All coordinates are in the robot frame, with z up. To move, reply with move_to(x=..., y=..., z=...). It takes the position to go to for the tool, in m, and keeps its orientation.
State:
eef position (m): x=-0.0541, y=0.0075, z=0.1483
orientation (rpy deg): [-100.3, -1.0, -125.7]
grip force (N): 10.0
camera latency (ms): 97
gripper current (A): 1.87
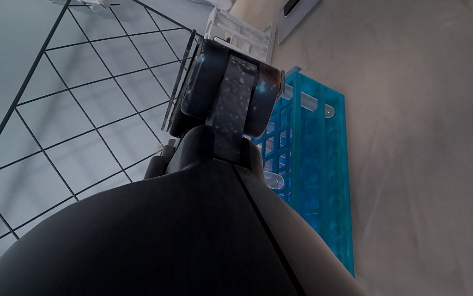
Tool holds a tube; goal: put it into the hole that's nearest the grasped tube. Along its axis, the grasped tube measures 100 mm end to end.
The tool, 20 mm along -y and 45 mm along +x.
move_to(x=-0.0091, y=-0.0125, z=0.1483)

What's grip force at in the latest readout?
10.0 N
